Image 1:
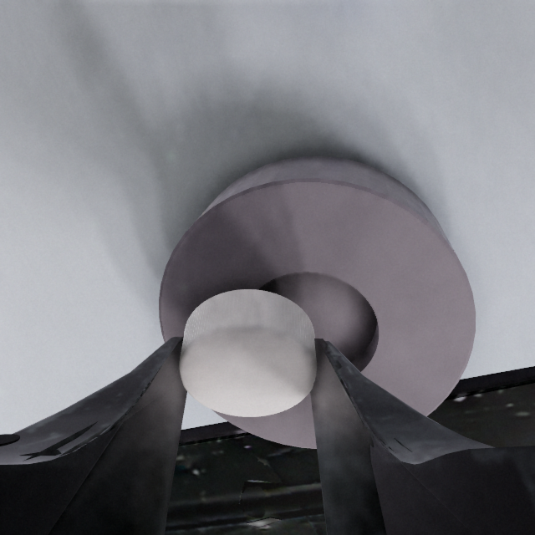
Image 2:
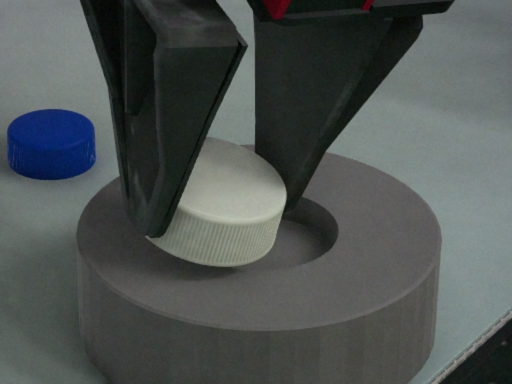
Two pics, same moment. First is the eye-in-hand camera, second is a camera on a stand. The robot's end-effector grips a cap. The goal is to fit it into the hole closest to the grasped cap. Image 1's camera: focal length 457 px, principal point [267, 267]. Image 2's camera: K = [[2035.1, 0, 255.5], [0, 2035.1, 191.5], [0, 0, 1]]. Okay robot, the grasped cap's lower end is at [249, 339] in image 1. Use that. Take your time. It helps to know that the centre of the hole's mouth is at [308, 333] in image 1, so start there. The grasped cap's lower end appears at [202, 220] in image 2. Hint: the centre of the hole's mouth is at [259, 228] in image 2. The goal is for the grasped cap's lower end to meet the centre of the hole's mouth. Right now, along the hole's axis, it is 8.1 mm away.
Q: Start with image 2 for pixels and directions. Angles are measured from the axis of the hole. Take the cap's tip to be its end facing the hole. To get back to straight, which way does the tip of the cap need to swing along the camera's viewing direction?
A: Toward the camera

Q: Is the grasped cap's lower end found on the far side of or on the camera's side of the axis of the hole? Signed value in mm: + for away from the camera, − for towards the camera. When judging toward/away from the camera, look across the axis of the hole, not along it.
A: -9

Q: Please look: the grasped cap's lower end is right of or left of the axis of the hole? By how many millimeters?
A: left, 16 mm

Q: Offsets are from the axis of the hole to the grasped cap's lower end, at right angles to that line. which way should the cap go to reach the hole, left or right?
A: right
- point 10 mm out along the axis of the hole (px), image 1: [306, 350]
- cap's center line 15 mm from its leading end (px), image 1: [248, 374]
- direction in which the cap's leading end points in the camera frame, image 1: [0.00, -0.60, 0.80]
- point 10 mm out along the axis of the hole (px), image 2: [259, 199]
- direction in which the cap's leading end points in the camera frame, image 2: [-0.25, 0.80, 0.55]
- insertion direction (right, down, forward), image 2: [-0.01, 0.87, 0.49]
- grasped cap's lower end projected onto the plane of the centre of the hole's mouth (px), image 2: [202, 244]
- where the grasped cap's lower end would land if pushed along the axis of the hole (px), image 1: [254, 325]
